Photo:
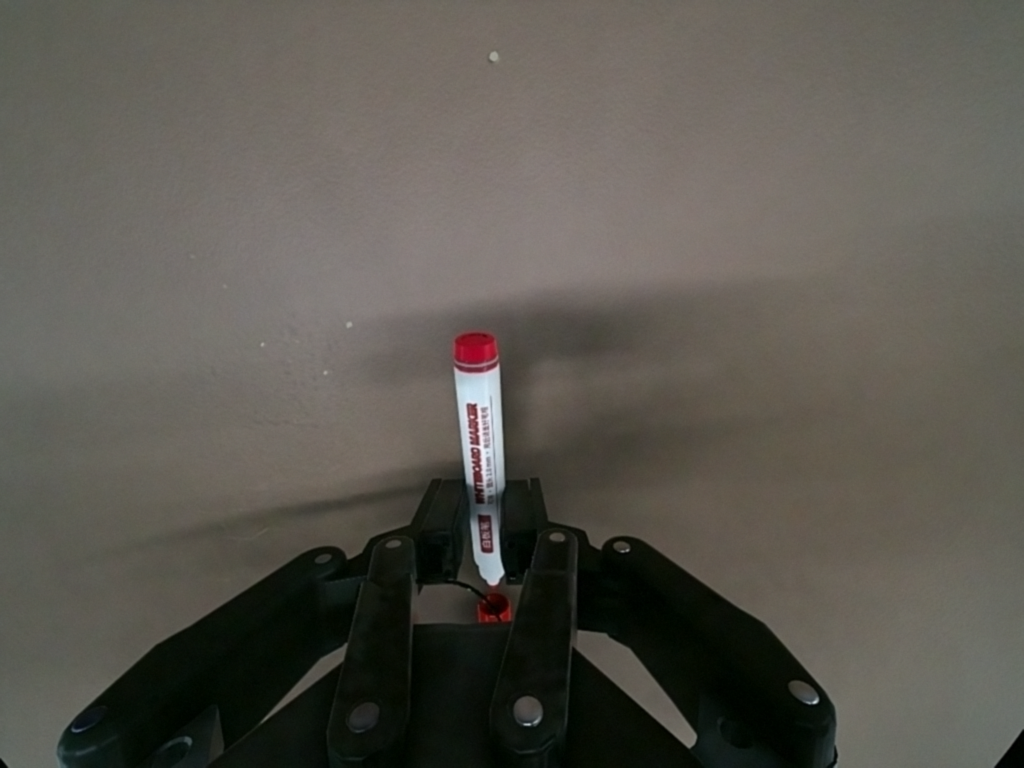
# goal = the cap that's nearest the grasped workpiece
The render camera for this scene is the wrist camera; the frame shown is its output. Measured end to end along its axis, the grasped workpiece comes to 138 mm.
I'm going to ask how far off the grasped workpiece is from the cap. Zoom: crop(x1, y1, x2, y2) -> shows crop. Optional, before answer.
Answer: crop(430, 510, 570, 650)
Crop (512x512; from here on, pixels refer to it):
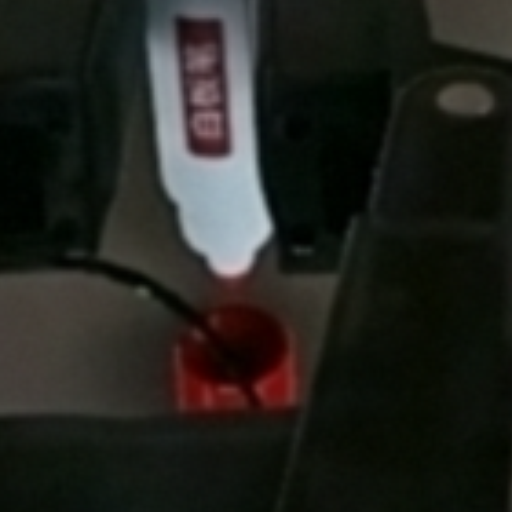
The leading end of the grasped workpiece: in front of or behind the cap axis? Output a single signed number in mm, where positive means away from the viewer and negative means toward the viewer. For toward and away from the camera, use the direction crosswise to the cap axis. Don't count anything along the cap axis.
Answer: -2
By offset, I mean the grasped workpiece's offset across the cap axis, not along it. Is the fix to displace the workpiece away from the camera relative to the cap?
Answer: Yes
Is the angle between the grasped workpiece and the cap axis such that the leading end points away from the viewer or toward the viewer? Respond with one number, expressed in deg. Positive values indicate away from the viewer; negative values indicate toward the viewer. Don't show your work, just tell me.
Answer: +15
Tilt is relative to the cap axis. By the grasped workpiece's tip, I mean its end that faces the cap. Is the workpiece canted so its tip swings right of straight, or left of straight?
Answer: Right
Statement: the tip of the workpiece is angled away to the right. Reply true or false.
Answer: true
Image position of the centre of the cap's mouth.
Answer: (234,344)
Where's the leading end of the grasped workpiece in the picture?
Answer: (233,281)
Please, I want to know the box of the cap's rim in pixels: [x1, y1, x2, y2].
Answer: [187, 309, 281, 381]
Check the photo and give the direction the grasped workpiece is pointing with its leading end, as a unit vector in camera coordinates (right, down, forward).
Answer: [0.03, 0.88, 0.47]
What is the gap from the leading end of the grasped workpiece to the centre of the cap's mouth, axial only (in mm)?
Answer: 12 mm
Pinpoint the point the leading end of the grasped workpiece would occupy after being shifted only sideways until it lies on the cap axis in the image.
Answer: (232,273)
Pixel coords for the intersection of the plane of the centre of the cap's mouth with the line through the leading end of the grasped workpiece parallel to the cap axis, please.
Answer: (235,352)
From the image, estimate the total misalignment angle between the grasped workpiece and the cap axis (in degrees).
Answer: 15°
